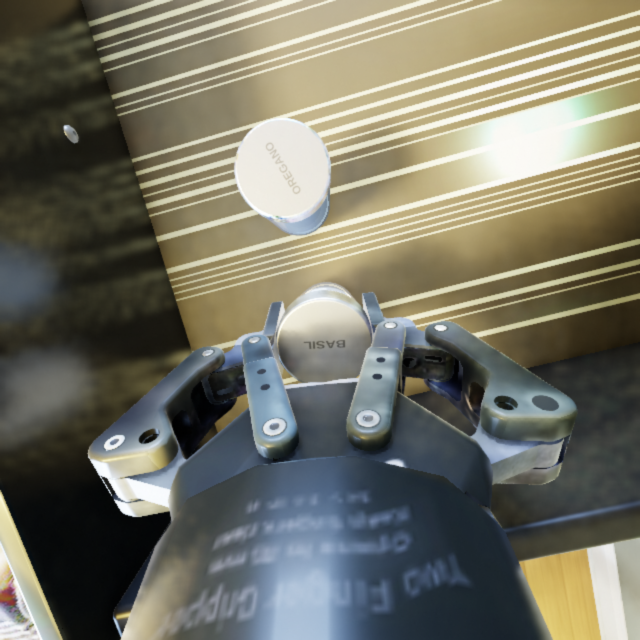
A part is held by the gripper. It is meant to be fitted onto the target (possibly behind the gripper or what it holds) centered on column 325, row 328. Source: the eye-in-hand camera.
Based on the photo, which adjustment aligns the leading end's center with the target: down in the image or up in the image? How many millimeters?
0 mm
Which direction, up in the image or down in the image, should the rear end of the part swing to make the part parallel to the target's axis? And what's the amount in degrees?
up, 12°
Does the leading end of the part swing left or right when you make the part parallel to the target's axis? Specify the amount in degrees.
0°
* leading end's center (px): (324, 333)
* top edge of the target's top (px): (325, 288)
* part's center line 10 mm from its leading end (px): (324, 342)
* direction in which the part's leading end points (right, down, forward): [0.03, -0.35, 0.94]
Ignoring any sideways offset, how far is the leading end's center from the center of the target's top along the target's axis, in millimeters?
Unclear from nearly end-on: about 2 to 21 mm. A side view would help.
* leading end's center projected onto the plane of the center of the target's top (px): (325, 328)
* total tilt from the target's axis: 12°
